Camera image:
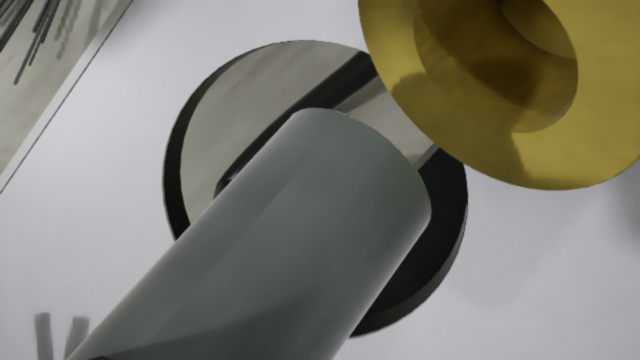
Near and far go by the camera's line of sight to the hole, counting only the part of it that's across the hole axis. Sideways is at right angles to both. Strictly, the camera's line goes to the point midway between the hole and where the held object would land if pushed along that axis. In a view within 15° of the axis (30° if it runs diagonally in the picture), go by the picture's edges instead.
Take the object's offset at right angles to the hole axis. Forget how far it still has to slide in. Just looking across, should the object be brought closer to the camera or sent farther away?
closer

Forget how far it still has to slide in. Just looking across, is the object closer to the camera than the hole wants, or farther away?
farther away

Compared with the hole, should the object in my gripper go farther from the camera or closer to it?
It should go closer to the camera.

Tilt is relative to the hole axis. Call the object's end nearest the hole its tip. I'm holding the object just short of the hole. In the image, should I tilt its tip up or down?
Down
